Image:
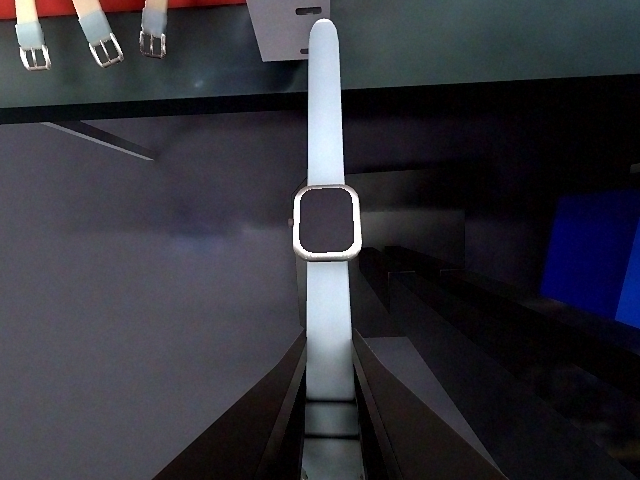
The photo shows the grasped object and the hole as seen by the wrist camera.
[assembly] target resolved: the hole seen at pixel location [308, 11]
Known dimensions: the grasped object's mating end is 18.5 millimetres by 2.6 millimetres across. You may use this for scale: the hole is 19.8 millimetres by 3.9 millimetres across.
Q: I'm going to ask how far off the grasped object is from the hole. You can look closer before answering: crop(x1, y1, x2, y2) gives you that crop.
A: crop(260, 0, 370, 110)
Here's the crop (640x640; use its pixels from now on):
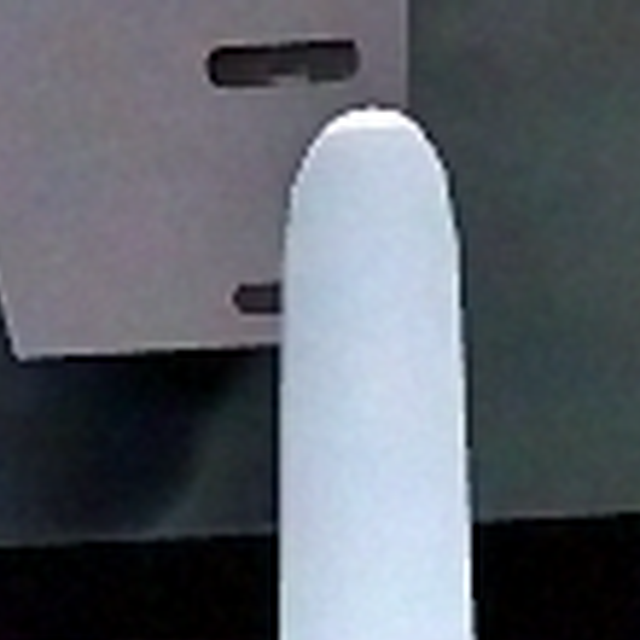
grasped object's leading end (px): [367, 121]
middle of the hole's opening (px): [283, 65]
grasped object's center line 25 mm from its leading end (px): [370, 268]
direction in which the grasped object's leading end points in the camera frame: [-0.01, -0.97, 0.25]
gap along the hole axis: 13 mm
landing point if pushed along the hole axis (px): [367, 60]
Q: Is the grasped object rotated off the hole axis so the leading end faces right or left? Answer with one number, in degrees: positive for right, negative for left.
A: -1
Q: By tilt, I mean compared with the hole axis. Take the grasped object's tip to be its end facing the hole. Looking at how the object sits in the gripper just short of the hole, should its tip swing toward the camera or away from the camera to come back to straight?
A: Its tip should swing 4° away from the camera.
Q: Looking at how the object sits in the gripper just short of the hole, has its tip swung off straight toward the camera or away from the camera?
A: Its tip has swung 4° toward the camera.
